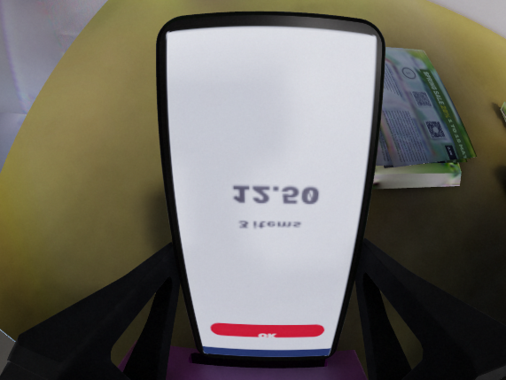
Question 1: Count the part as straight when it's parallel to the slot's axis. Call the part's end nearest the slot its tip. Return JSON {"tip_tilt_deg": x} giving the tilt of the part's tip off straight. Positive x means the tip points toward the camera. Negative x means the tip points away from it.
{"tip_tilt_deg": -15}
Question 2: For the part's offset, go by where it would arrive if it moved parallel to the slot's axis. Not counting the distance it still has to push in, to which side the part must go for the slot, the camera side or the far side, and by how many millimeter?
To the camera side, 3.6 mm.
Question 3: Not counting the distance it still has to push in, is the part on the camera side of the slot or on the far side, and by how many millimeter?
On the far side, 3.6 mm.
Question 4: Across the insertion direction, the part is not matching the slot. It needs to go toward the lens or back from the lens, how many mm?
Toward the lens, 3.6 mm.
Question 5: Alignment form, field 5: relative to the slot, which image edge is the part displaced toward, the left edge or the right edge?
Right edge
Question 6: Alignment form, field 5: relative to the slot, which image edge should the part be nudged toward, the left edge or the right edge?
Left edge
